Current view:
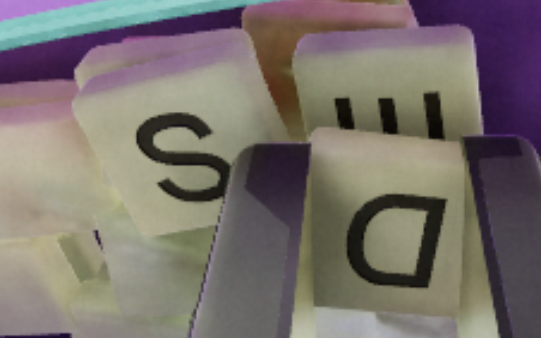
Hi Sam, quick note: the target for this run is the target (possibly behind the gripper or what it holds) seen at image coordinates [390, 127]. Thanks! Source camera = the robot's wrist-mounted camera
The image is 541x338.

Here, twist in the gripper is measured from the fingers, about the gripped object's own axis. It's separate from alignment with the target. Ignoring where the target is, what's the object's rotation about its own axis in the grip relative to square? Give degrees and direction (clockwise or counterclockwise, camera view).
8° clockwise
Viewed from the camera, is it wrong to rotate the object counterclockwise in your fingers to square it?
No
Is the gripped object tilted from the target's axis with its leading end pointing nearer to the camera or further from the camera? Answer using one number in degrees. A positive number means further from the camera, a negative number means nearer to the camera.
6
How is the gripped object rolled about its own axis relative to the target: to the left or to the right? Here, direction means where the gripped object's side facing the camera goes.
right
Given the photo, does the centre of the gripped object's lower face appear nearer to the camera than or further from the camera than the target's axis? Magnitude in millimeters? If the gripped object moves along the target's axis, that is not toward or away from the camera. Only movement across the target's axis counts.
further, 7 mm
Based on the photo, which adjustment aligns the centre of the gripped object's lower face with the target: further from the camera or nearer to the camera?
nearer
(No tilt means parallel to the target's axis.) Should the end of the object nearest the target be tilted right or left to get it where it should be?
right
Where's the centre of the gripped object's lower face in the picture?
(389, 210)
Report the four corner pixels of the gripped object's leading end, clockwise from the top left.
(311, 122), (495, 143), (460, 291), (288, 274)
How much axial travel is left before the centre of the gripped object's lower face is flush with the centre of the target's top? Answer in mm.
4 mm
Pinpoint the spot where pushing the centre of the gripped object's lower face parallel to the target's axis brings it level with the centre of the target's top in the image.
(393, 183)
